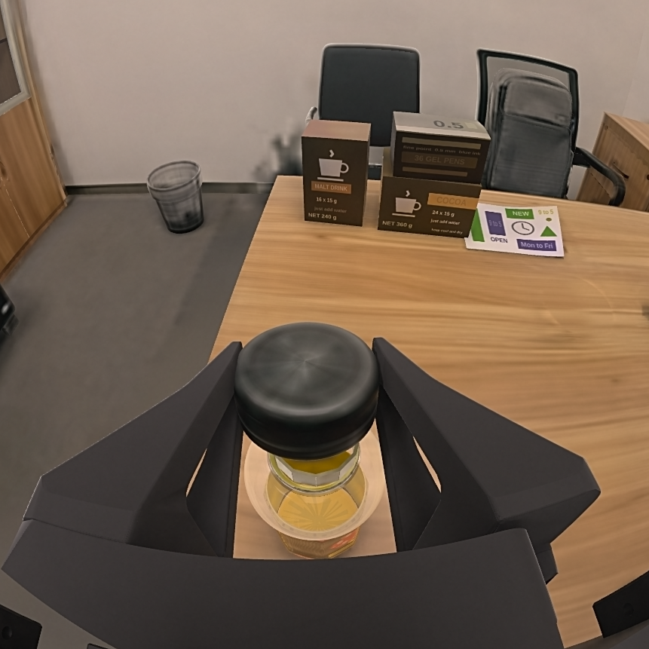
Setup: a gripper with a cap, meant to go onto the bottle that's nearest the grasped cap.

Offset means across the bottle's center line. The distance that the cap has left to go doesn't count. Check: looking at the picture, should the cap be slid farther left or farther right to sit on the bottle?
Farther right
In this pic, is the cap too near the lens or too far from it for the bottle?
Too near
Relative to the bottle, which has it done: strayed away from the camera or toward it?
toward
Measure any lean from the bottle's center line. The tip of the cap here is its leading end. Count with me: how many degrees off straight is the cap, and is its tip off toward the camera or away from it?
14 degrees, toward the camera.
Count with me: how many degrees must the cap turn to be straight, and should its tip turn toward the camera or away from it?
14 degrees, away from the camera.
